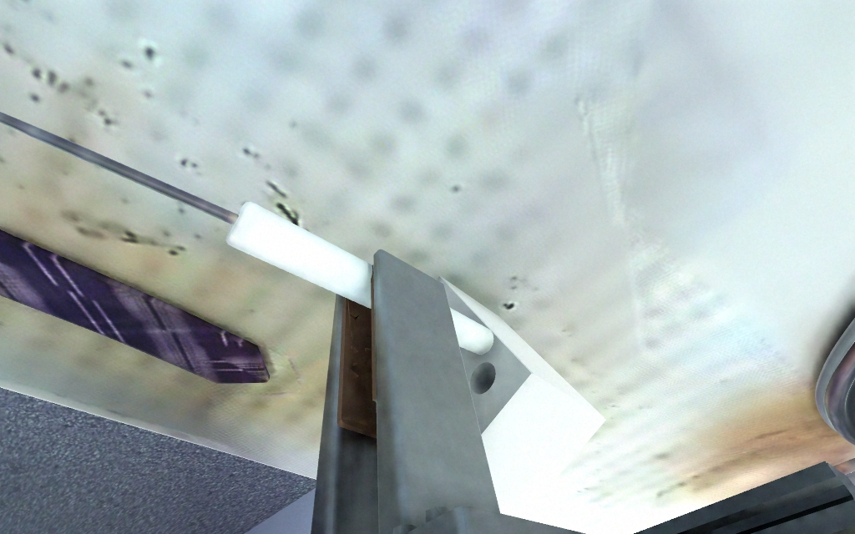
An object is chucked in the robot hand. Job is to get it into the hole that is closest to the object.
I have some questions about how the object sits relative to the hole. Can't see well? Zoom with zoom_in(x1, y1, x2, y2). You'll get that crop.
zoom_in(390, 220, 560, 390)
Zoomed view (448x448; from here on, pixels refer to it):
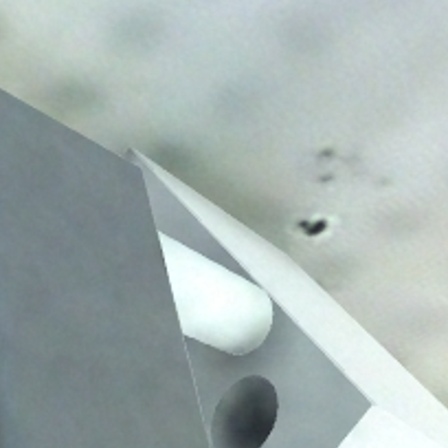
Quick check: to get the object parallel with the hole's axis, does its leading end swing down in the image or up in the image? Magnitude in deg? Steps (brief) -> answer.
Leading end at (251, 323)
10 mm back along its center line: (201, 299)
If it were straight, that would be at (203, 293)
The difference has a component of 6.8 px down in the image
At about 7.35 px/mm, that's 6.8 / 7.35 = 0.9 mm
Its rear end leans asin(0.9 / 10) = 5° that way, so its leading end points up in the image
Final answer: Down, 5 deg
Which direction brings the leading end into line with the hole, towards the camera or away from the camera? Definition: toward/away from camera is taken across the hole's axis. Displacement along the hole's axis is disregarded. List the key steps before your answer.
Leading end at (251, 323), hole at (243, 417)
Gap along the axis ≈ 0.3 mm
Pushed straight in, it lands at (253, 324)
Its miss has a component of 37.3 px away from the camera
Scale that way ≈ 4.9 px/mm
Offset = 37.3 / 4.9 = 7.6 mm
Final answer: Towards
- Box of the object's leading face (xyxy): [226, 290, 278, 358]
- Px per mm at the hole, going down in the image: 7.5
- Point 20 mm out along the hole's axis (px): (139, 357)
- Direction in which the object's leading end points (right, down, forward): [0.76, 0.42, 0.50]
